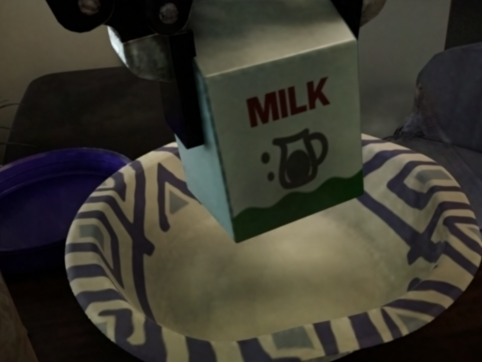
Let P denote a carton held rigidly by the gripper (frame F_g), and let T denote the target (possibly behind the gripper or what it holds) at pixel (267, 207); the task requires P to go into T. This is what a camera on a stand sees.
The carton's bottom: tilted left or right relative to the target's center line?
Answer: Right
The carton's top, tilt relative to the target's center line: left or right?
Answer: Left
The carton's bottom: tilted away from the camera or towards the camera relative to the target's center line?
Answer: Towards
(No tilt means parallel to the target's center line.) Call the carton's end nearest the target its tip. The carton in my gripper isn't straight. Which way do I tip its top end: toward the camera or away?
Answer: Toward the camera.
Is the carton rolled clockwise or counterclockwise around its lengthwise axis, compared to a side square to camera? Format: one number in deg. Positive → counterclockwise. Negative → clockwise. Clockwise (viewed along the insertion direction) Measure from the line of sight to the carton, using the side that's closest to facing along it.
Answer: +23
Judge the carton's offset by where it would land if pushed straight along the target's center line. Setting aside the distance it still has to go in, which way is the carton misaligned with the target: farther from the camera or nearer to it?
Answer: Farther
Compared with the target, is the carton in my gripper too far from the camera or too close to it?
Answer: It's too far from the camera.
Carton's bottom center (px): [270, 193]
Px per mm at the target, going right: 2.6
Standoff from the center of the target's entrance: 5 mm
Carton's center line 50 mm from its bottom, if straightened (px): [263, 65]
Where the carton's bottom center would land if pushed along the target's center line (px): [271, 203]
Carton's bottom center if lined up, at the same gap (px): [267, 197]
